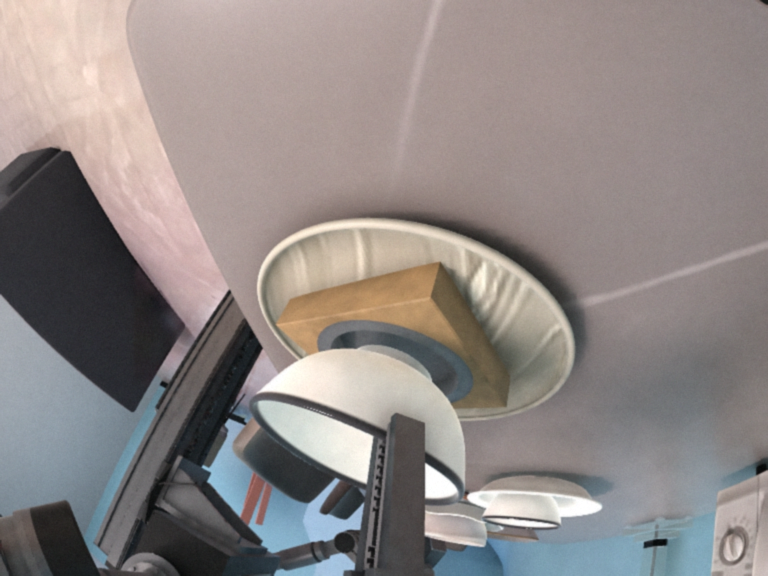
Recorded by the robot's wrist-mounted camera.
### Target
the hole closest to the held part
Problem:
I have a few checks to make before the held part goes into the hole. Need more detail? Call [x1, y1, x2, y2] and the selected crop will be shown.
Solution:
[330, 260, 600, 530]
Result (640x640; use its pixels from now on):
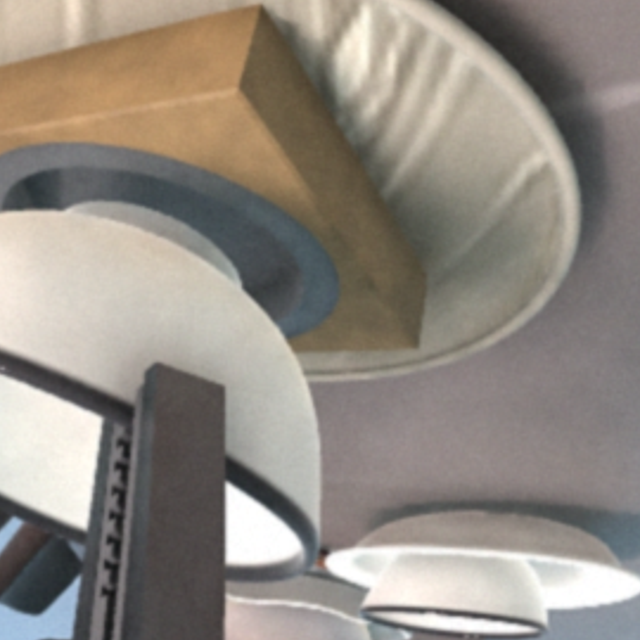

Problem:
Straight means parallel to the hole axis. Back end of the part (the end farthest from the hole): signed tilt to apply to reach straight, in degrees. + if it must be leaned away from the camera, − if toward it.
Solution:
3.2°

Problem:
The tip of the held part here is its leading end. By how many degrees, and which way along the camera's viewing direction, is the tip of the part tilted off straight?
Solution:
3.2° away from the camera

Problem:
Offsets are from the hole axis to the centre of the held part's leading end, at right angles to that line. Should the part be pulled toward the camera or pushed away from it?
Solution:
pushed

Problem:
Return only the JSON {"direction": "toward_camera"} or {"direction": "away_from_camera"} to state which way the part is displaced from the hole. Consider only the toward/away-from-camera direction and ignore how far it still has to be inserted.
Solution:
{"direction": "toward_camera"}

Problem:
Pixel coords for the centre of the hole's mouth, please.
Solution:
[148, 260]

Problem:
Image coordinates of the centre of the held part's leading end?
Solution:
[147, 262]

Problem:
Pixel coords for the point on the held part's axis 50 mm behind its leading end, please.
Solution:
[64, 445]

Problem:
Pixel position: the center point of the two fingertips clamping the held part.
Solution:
[163, 400]

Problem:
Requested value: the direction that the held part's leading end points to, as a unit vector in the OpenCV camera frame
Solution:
[0.37, -0.67, 0.65]

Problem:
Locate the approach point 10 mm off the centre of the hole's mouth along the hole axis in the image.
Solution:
[137, 294]

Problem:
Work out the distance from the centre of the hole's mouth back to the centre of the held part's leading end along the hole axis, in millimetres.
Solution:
5.9 mm

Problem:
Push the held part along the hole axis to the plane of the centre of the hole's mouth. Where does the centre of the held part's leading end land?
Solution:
[154, 242]

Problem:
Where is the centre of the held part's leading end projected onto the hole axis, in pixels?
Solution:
[142, 280]
